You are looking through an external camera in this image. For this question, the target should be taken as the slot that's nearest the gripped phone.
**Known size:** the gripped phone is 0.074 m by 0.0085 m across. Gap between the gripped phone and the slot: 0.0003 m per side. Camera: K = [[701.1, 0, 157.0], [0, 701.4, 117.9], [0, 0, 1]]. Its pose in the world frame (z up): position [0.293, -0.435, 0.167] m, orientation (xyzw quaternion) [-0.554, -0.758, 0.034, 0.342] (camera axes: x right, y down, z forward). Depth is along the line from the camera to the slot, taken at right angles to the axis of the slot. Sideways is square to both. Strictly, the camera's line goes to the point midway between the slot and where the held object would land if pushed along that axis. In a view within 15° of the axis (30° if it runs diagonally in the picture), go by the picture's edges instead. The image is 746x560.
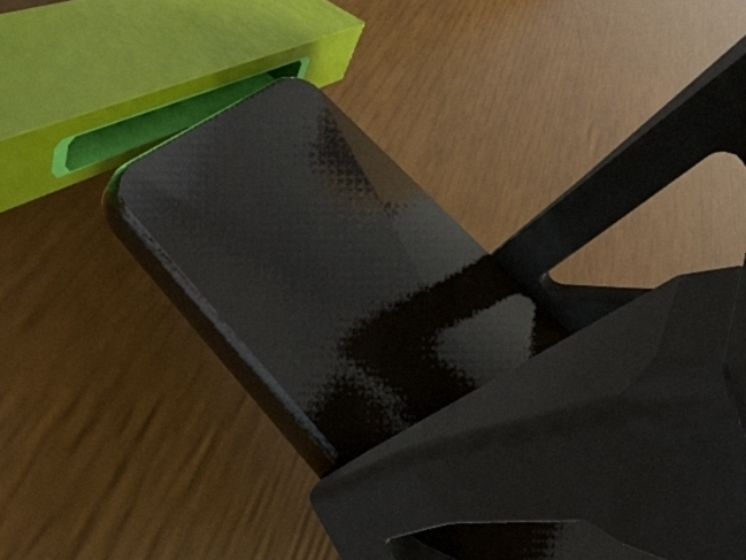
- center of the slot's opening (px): (198, 109)
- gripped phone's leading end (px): (204, 124)
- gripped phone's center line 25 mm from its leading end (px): (281, 205)
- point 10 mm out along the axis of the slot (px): (228, 132)
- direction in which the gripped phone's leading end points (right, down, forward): [-0.65, -0.71, 0.28]
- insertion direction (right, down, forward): [-0.64, -0.54, 0.54]
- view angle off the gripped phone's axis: 77°
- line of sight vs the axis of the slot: 59°
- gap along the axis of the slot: 4.3 mm
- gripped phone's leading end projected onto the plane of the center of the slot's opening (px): (192, 113)
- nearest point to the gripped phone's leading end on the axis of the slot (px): (211, 119)
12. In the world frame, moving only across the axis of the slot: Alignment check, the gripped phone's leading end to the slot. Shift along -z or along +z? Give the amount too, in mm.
0.7 mm +z
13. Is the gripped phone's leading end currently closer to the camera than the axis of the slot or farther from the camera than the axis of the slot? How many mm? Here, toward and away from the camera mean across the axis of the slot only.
1.0 mm closer
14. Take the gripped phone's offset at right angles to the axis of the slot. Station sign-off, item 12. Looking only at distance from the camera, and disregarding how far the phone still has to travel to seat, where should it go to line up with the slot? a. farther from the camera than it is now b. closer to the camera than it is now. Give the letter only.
a
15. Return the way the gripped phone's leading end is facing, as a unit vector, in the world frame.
[-0.64, -0.74, -0.22]
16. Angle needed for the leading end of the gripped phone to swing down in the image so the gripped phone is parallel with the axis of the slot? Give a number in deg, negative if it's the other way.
8
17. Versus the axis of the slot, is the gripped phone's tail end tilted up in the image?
no
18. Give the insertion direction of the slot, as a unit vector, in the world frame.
[-0.65, -0.58, -0.49]
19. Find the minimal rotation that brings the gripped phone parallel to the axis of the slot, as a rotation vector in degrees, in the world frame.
[14, -10, -6]
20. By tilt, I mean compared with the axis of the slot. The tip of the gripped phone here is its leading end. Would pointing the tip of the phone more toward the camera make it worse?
Yes
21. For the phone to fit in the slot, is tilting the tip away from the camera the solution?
Yes
